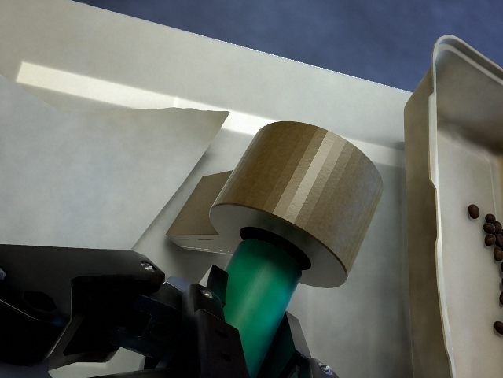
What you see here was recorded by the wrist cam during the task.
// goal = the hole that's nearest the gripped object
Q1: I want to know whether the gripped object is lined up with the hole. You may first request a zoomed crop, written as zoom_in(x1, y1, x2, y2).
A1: zoom_in(210, 180, 390, 360)
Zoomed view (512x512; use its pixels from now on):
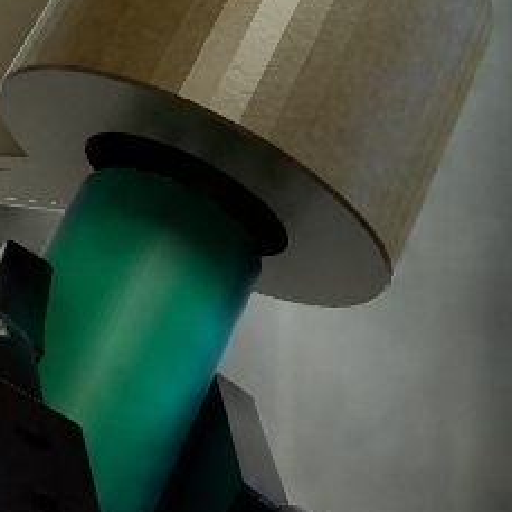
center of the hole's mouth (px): [184, 196]
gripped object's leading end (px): [169, 229]
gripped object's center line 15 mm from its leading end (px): [126, 316]
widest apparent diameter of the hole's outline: 226 px
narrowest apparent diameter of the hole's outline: 75 px
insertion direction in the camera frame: [0.45, -0.79, 0.42]
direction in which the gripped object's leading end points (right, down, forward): [0.42, -0.72, 0.55]
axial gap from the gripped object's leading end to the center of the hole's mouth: 4.2 mm
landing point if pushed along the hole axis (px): [181, 205]
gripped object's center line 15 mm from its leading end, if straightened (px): [122, 320]
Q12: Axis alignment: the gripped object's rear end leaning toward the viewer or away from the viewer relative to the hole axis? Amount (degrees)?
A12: 9 deg toward
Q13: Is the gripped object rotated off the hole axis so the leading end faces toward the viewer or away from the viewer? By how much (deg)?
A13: 9 deg away
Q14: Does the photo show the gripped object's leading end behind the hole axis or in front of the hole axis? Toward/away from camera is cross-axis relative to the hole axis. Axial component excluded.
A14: behind
